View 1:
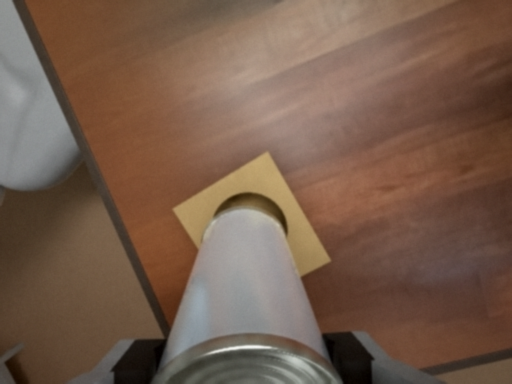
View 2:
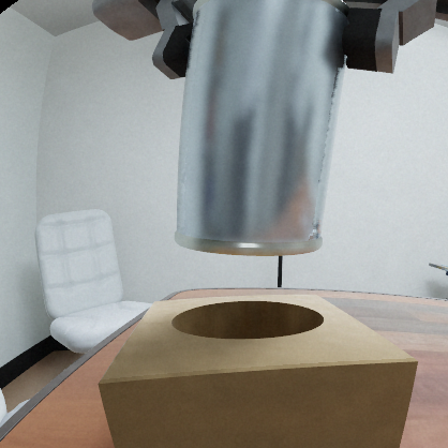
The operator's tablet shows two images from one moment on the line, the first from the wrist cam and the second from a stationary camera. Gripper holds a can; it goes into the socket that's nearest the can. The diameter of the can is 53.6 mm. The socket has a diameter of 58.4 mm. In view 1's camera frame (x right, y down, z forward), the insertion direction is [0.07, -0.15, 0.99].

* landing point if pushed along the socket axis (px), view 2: [247, 315]

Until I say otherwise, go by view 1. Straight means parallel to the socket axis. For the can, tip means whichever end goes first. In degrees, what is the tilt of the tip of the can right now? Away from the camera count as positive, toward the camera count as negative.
-6°
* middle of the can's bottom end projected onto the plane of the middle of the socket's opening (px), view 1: [249, 230]
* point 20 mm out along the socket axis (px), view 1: [246, 239]
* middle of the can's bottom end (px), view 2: [248, 238]
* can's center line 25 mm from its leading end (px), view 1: [244, 269]

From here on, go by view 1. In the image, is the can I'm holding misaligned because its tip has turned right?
No

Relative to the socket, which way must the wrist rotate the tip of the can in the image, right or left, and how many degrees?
Right, 9 degrees
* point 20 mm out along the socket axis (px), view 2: [247, 264]
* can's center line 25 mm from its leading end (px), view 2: [253, 172]
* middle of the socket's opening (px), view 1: [249, 230]
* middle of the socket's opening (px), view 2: [247, 315]
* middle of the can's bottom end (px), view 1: [244, 245]

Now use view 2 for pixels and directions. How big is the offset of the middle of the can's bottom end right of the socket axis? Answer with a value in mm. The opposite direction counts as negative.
0.1
